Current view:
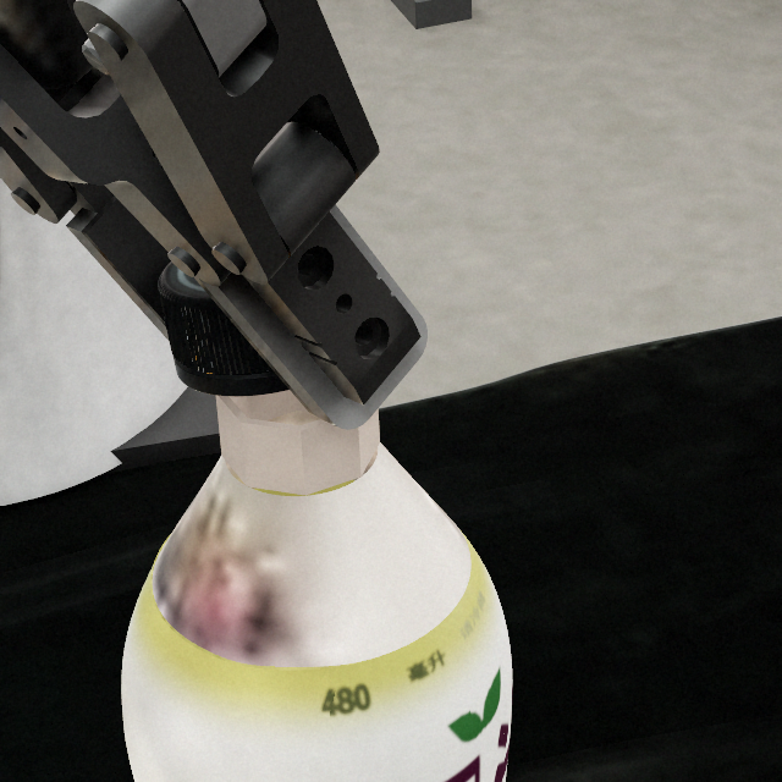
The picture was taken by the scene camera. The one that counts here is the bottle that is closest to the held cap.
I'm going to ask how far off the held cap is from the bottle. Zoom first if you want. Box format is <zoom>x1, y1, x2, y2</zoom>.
<zoom>120, 200, 450, 530</zoom>
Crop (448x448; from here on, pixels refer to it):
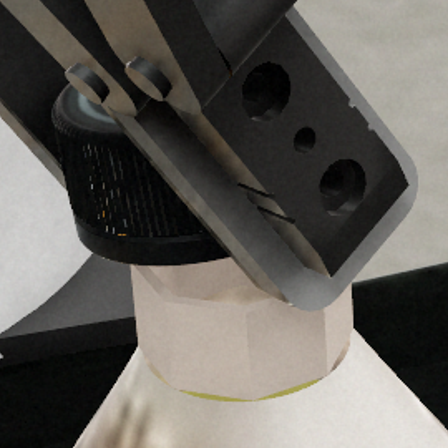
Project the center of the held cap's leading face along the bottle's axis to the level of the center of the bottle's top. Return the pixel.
[212, 249]
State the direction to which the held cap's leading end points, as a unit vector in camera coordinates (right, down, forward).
[0.17, 0.89, 0.43]
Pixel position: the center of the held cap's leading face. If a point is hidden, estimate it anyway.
[209, 205]
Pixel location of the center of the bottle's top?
[239, 251]
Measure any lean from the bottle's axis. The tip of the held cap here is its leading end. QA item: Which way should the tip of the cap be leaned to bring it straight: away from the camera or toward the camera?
The tip should be leaned 8° away from the camera.
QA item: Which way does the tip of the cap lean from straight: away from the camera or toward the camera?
The tip leans 8° toward the camera.
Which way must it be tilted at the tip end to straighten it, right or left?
left
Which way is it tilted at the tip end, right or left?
right
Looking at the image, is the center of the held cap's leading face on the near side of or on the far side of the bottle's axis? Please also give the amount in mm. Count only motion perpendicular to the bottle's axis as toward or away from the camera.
far side, 0.9 mm
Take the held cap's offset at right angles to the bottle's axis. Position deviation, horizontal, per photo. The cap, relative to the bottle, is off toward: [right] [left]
Left
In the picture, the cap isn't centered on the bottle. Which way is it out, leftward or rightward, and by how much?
Leftward, 3.1 mm
